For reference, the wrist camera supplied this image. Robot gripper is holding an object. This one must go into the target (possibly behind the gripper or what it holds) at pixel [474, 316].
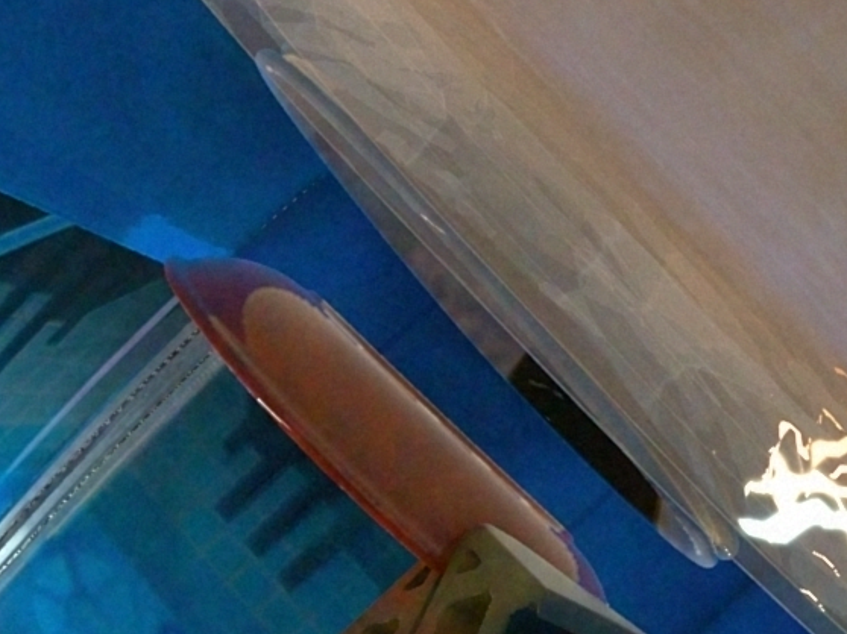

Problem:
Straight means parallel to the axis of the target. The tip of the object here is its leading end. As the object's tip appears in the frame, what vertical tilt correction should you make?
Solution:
Tip tilted down
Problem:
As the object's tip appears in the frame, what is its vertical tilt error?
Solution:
Tip tilted up
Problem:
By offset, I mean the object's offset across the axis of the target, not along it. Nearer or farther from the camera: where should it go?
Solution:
nearer
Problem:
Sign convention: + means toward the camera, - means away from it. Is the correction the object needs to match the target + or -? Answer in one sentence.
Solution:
The correction is +.
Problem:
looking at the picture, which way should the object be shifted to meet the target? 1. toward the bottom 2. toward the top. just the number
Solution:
2
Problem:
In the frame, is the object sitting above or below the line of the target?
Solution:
Below
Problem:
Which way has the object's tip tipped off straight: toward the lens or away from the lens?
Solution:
Away from the lens, by 3°.
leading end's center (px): [441, 414]
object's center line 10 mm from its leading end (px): [414, 443]
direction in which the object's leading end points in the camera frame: [0.68, -0.72, 0.12]
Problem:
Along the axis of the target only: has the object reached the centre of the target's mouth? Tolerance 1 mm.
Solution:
no
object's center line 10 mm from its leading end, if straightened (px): [412, 440]
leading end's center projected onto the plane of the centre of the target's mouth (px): [504, 358]
